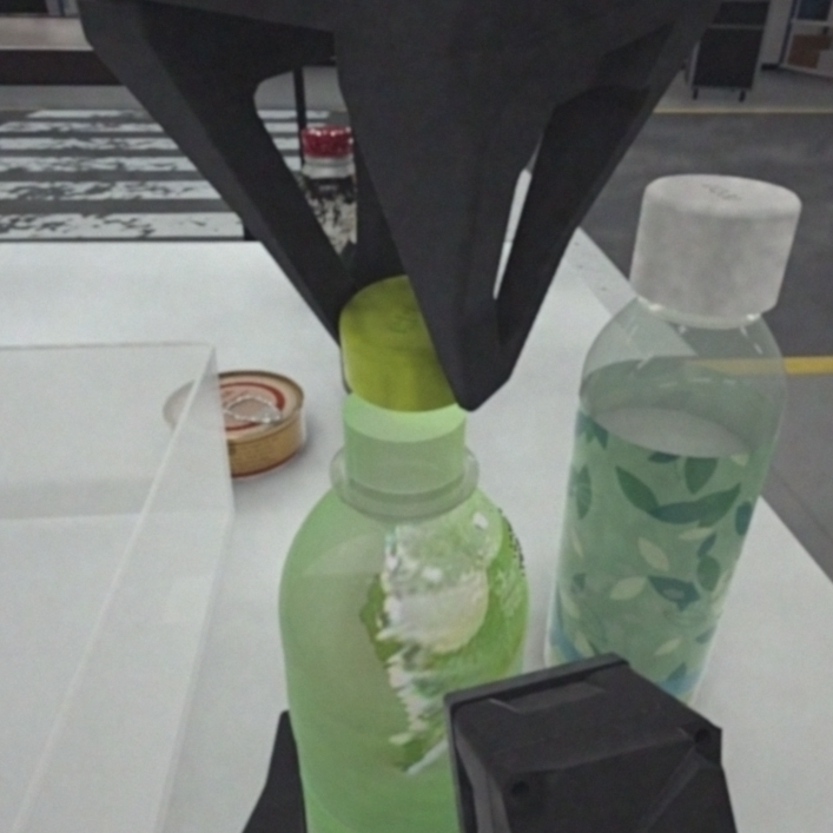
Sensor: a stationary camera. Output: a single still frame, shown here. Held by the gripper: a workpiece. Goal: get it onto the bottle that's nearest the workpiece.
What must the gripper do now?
Tilt the workpiece's top 2° right and 10° away from the camera, pivoting on its lower end. Shift the workpiece 2.5 mm left and 7.9 mm toward the camera. Then guide it straight on.
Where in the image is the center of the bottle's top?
(404, 407)
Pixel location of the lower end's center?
(416, 365)
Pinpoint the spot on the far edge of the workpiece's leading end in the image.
(415, 324)
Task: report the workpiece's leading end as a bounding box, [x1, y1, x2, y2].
[345, 324, 487, 412]
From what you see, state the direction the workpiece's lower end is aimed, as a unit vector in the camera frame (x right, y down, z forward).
[0.02, 0.75, 0.66]
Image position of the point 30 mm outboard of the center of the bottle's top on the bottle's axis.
(403, 267)
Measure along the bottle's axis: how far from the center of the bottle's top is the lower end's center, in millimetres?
5.6 mm
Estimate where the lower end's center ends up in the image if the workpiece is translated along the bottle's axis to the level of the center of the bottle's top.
(416, 388)
